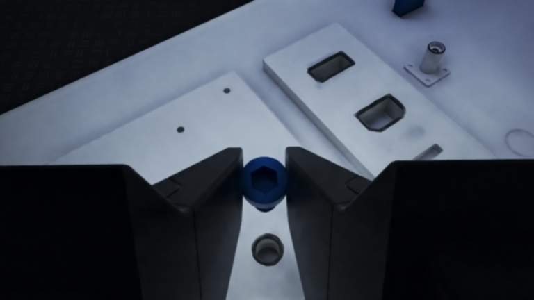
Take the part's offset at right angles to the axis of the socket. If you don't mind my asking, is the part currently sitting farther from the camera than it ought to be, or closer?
farther
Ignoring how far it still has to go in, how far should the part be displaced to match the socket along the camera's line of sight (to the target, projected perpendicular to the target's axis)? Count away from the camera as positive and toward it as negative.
-6.3 mm
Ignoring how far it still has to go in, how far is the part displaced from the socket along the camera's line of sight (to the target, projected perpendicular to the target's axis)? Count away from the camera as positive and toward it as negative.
+6.3 mm
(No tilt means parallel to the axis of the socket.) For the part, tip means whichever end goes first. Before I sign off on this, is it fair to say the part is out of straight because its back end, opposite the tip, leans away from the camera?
No
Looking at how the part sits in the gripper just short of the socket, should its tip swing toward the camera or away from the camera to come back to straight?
Its tip should swing 15.0° toward the camera.
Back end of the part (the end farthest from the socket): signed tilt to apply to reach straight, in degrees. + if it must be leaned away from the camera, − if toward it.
15.0°
